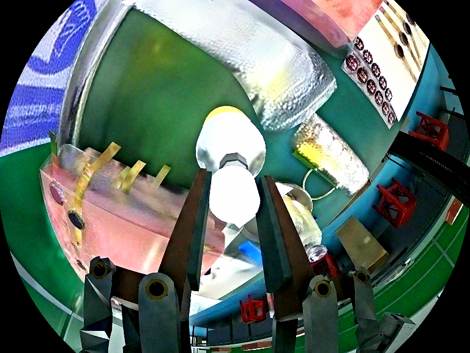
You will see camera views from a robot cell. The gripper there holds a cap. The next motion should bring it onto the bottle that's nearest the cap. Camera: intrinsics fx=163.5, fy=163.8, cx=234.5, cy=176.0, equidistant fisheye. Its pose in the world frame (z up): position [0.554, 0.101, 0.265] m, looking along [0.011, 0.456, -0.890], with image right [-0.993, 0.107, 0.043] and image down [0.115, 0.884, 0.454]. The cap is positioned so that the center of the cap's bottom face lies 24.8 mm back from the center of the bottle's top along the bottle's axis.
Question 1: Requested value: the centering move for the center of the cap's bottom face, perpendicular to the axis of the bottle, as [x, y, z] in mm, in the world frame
[-1.3, 3.4, 0.0]
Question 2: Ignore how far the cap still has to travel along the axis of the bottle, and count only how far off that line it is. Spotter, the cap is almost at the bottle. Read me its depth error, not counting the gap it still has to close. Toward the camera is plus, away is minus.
+3.4 mm
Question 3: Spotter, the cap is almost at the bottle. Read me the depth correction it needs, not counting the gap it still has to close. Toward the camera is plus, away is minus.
-3.4 mm
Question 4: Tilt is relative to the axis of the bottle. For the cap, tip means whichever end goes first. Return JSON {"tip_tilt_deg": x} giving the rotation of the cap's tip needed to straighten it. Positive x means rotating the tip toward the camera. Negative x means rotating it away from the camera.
{"tip_tilt_deg": -5}
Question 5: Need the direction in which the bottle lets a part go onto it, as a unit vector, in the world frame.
[0.00, 0.00, -1.00]
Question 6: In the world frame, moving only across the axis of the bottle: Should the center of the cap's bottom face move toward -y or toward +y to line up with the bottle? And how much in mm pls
+y, 3.4 mm
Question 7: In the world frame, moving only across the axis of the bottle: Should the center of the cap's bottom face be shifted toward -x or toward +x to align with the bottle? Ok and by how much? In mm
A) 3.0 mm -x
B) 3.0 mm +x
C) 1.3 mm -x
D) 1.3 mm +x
C
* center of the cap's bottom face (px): [232, 185]
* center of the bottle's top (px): [233, 172]
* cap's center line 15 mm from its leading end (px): [233, 201]
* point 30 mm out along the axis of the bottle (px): [235, 194]
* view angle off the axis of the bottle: 26°
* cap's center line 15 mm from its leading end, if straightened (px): [233, 199]
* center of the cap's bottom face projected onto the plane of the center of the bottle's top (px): [231, 169]
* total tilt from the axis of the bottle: 5°
